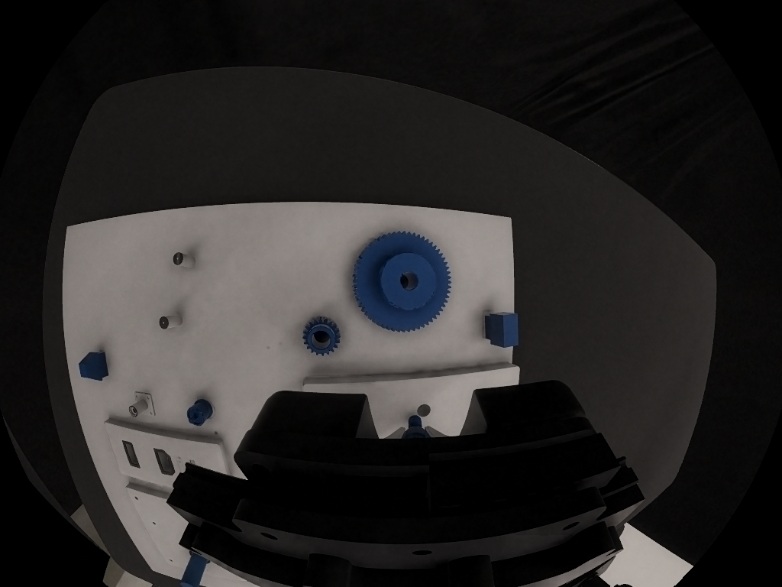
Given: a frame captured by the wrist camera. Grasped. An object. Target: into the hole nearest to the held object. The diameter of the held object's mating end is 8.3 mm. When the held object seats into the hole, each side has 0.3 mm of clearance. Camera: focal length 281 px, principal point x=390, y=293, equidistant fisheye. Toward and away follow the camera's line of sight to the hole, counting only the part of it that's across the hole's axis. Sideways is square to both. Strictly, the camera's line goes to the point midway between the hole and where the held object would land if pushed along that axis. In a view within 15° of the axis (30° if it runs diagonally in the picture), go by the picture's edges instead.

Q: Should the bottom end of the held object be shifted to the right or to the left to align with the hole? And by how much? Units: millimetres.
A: 8.5 mm right

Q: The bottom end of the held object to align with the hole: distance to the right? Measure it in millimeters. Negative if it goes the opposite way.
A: +8.5

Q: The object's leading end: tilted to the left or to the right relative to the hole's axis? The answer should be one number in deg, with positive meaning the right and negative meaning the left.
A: +13

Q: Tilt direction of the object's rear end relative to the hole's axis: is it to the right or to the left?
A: Left

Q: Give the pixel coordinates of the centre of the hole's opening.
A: x=423, y=410

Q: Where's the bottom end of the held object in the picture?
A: x=414, y=420

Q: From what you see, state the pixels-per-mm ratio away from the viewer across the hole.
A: 1.3

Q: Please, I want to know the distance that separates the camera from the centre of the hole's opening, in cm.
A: 18.7 cm

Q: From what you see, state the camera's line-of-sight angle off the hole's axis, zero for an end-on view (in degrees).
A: 30

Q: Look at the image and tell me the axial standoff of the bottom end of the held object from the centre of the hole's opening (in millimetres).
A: 3.5

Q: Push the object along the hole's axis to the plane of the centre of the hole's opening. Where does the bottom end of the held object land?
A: x=413, y=418
